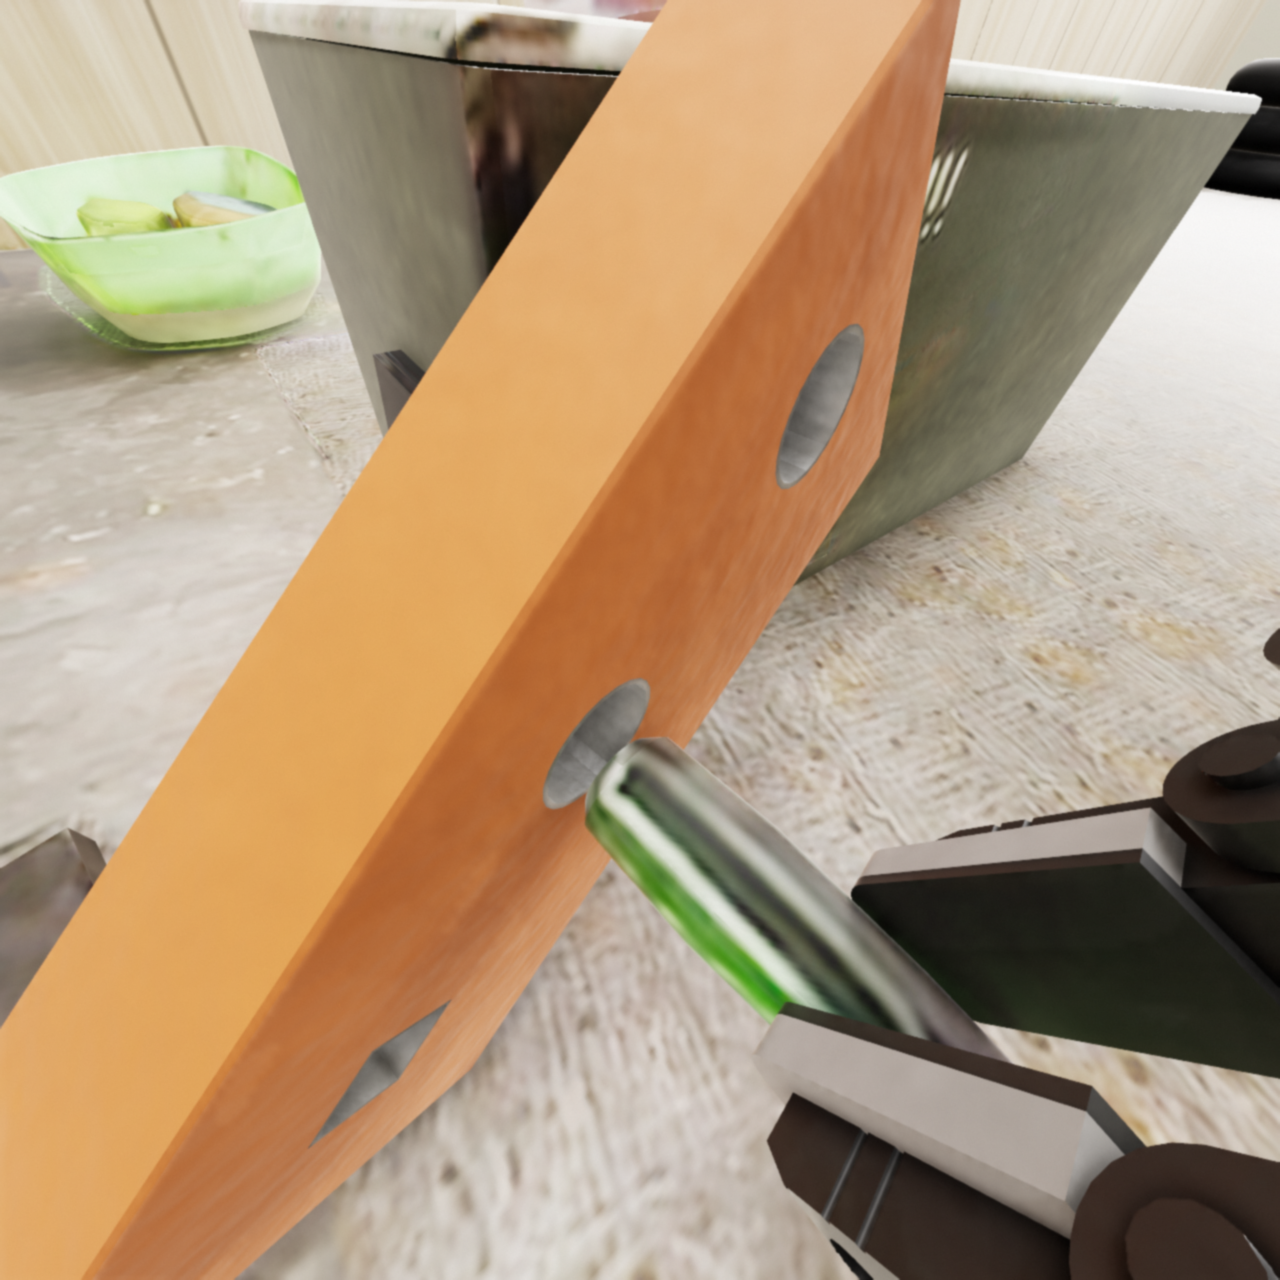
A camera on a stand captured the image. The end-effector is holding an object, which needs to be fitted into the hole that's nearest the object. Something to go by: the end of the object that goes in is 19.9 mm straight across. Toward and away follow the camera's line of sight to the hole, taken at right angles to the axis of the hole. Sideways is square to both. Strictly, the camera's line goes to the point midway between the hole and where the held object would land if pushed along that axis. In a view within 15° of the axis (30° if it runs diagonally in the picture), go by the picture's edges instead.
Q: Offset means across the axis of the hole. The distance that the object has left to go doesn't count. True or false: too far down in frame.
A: True
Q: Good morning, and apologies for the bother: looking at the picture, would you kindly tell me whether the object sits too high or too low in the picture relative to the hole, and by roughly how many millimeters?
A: Too low, by 1.8 mm
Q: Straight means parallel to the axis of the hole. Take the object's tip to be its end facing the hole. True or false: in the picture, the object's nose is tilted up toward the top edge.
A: True
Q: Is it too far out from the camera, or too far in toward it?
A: Too far out from the camera, 3.6 mm.
